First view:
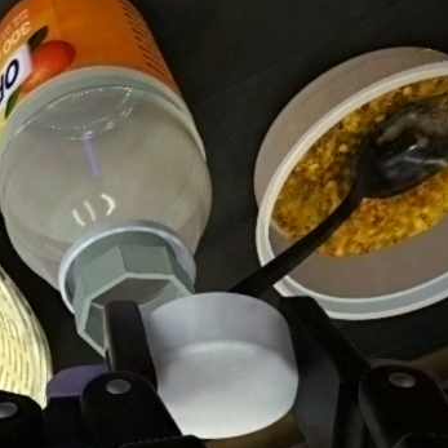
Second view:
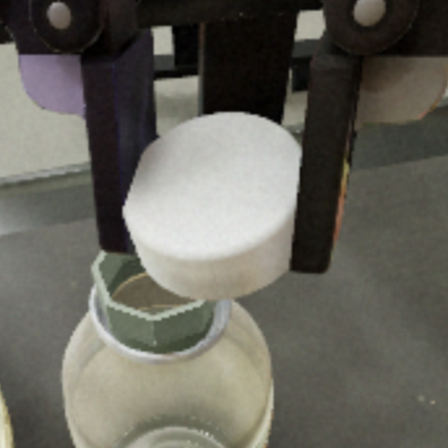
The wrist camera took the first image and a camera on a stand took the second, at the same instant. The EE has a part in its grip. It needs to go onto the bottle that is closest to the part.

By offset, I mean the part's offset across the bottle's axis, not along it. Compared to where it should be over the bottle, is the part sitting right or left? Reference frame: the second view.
right
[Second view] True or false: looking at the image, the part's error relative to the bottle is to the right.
True
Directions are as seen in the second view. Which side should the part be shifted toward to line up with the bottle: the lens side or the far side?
the far side
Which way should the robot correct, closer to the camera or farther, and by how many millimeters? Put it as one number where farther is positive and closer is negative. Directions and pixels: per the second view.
+0.8 mm
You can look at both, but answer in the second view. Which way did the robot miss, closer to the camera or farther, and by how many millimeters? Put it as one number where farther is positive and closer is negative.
-0.8 mm
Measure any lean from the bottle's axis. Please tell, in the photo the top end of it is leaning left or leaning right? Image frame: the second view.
left
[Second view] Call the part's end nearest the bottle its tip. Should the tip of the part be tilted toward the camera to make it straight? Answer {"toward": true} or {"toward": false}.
{"toward": true}
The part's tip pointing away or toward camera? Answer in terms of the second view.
away
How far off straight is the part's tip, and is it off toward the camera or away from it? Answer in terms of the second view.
4°, away from the camera
